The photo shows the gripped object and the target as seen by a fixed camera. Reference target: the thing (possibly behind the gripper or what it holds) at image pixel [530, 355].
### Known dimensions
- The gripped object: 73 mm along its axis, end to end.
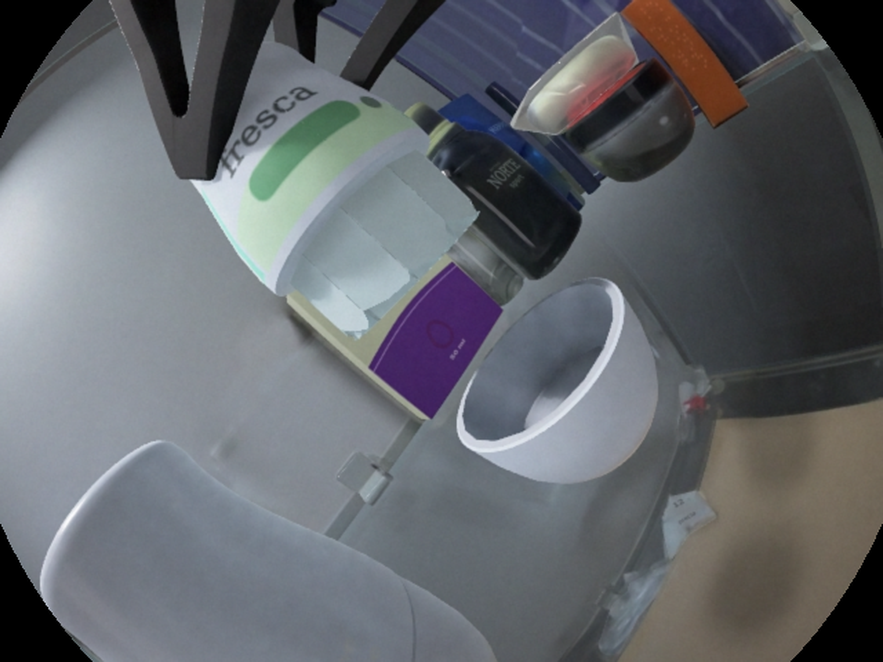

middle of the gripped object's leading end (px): [414, 274]
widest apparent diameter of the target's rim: 197 px
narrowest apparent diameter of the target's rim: 88 px
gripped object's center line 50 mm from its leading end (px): [281, 149]
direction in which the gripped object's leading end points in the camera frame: [0.71, 0.67, 0.23]
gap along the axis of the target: 33.5 mm
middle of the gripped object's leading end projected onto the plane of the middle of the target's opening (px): [507, 357]
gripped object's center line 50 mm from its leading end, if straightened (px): [278, 158]
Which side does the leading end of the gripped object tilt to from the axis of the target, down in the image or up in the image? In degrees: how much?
down, 2 degrees
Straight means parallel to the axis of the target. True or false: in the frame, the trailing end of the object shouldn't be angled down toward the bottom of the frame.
False
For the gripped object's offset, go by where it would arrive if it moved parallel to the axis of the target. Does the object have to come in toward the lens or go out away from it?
in
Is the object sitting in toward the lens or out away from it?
out
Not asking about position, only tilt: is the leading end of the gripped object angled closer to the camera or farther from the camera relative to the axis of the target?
farther
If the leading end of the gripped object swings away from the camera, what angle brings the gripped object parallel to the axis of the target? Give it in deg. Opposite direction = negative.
-2
